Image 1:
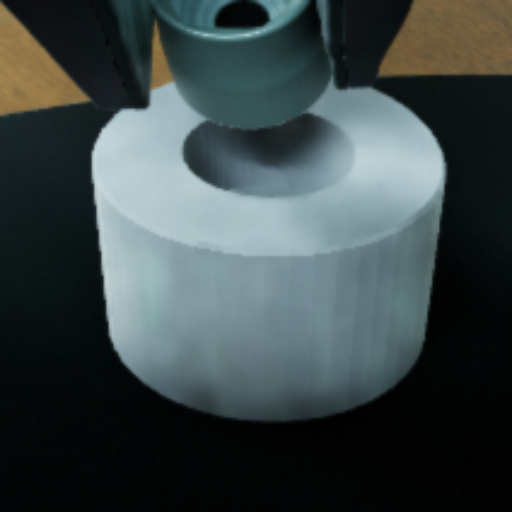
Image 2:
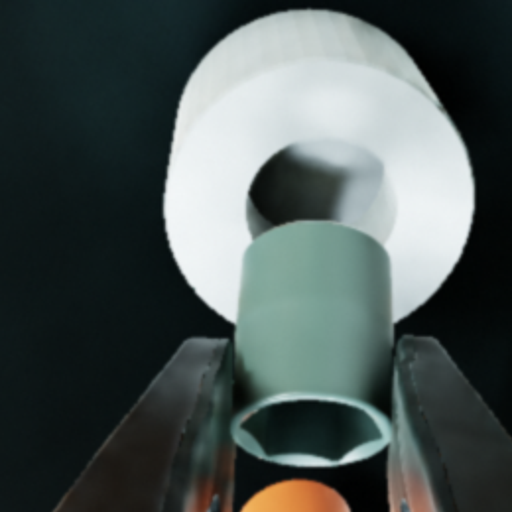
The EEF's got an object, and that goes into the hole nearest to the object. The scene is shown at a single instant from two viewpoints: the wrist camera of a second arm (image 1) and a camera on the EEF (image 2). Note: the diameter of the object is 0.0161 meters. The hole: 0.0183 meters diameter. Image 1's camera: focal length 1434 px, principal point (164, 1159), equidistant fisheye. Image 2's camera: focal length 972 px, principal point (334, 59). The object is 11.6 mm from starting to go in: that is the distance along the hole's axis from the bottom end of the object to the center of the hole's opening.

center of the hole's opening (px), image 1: (269, 150)
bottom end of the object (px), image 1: (253, 66)
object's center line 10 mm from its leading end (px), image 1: (242, 19)
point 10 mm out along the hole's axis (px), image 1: (269, 75)
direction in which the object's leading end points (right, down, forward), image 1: [0.16, -0.25, 0.96]
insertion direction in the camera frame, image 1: [0.04, 0.26, 0.96]
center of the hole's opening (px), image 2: (322, 208)
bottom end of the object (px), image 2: (316, 260)
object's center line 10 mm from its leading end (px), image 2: (314, 345)
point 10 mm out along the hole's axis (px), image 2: (330, 247)
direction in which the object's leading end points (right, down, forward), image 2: [0.01, -0.71, 0.70]
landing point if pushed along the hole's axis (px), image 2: (308, 214)
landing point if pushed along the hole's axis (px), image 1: (253, 153)
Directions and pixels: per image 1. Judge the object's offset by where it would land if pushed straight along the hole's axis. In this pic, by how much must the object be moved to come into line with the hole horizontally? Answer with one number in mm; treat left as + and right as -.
-2 mm
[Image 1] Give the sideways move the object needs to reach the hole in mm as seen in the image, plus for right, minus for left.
+2 mm
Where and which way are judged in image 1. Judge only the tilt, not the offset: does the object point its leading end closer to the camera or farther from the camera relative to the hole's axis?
farther
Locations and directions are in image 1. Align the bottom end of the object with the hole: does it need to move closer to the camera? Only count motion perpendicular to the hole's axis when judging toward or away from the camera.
no
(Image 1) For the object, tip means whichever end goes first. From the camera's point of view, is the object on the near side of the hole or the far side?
The near side.
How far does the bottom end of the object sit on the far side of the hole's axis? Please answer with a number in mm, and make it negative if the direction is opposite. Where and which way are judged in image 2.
0
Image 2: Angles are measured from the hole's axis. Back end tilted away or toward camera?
away
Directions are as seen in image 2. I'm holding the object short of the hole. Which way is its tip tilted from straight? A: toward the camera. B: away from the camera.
A
